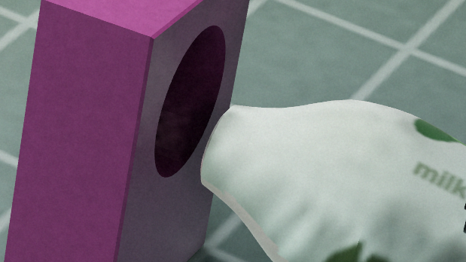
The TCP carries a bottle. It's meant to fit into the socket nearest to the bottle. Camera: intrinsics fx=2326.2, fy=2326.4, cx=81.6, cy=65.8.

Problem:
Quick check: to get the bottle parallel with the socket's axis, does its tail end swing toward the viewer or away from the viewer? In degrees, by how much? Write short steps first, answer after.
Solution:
If it were straight, the bottle would be seen about 73° from end-on
It's seen about 76° from end-on
Its tail end leans 76 - 73 = 3° away from the viewer, so its leading end points toward the viewer
=> 3 deg toward
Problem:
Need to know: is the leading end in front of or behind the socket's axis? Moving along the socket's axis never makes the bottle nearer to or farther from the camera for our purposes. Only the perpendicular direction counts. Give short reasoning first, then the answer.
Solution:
Leading end at (216, 143), socket at (190, 101)
Gap along the axis ≈ 6.1 mm
Pushed straight in, it lands at (188, 133)
Its miss has a component of 8.7 px away from the viewer
Scale that way ≈ 1.55 px/mm
Offset = 8.7 / 1.55 = 5.6 mm
=> Behind
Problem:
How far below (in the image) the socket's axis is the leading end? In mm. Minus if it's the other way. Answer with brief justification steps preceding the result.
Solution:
Leading end at (216, 143), socket at (190, 101)
Gap along the axis ≈ 6.1 mm
Pushed straight in, it lands at (188, 133)
Its miss has a component of 30.7 px toward the bottom of the picture
Scale that way ≈ 5.1 px/mm
Offset = 30.7 / 5.1 = 6.0 mm
=> +6.0
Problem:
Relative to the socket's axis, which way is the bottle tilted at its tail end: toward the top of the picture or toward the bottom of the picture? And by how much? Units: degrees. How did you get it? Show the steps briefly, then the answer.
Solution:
Leading end at (216, 143)
30 mm back along its center line: (356, 201)
If it were straight, that would be at (357, 194)
The difference has a component of 7.0 px toward the bottom of the picture
At about 5.21 px/mm, that's 7.0 / 5.21 = 1.3 mm
Its tail end leans asin(1.3 / 30) = 2° that way, so its leading end points toward the top of the picture
=> 2 deg down
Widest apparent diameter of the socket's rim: 160 px
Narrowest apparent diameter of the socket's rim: 49 px
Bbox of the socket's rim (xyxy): [154, 25, 225, 177]
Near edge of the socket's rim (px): (167, 92)
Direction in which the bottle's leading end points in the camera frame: [-0.88, -0.36, 0.31]
